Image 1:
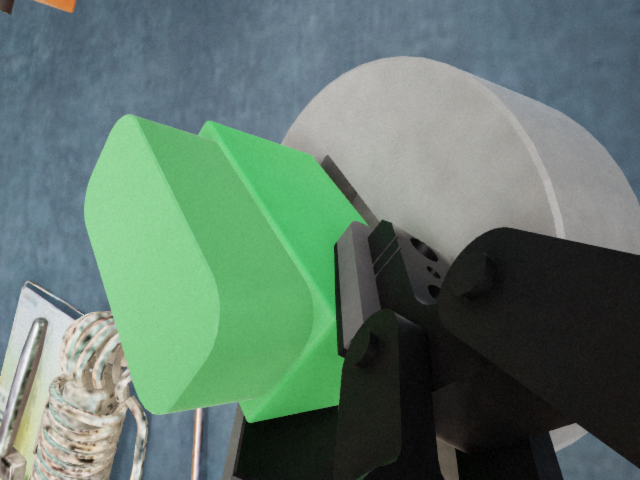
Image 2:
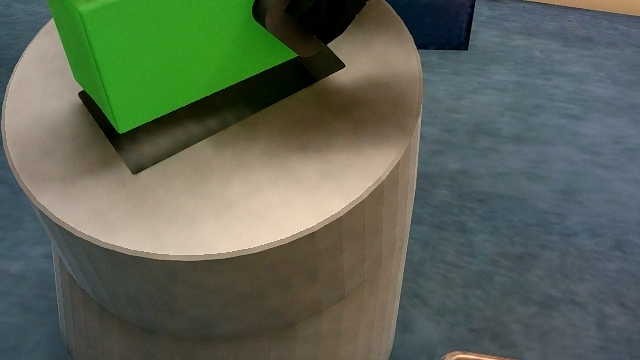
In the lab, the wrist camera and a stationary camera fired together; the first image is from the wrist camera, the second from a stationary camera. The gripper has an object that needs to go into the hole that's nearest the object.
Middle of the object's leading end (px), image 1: (335, 266)
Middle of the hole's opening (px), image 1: (351, 274)
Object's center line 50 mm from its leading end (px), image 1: (165, 246)
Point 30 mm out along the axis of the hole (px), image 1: (257, 276)
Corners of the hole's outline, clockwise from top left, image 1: (326, 153), (463, 329), (380, 418), (281, 240)
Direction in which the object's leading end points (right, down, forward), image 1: [0.68, 0.12, 0.72]
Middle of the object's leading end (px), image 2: (201, 62)
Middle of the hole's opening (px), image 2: (212, 79)
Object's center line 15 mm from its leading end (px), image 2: (190, 15)
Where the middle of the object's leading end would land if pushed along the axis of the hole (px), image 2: (204, 78)
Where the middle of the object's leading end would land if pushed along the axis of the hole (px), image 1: (352, 266)

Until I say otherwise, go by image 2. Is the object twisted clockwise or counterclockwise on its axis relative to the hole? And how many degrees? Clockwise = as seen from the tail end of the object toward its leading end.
0 deg

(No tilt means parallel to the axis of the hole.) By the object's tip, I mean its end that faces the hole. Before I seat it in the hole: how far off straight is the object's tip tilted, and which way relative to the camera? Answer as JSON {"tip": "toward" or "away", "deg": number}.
{"tip": "toward", "deg": 11}

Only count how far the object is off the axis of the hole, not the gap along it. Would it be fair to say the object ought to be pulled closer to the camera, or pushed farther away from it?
pulled

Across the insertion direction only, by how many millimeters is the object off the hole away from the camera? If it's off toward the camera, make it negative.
+1.2 mm

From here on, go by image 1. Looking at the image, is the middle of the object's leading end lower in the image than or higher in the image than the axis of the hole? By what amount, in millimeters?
Higher, 2.3 mm

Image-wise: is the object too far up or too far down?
Too far up
